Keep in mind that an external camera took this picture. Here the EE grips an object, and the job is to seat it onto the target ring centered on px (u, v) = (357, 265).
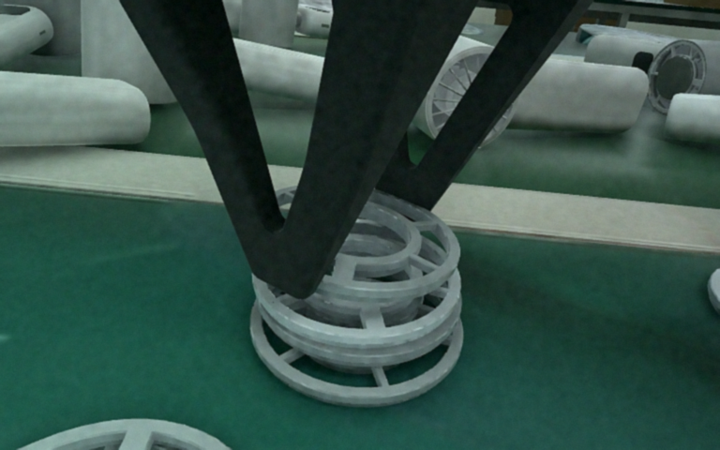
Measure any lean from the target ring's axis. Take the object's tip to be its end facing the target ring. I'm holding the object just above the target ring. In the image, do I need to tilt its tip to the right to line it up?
Yes

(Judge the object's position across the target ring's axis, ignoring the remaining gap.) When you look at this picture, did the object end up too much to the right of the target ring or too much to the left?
left

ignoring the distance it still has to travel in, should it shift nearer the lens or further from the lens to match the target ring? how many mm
nearer the lens, 1.5 mm

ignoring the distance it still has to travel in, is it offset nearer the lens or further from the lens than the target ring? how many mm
further from the lens, 1.5 mm

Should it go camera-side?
Yes.
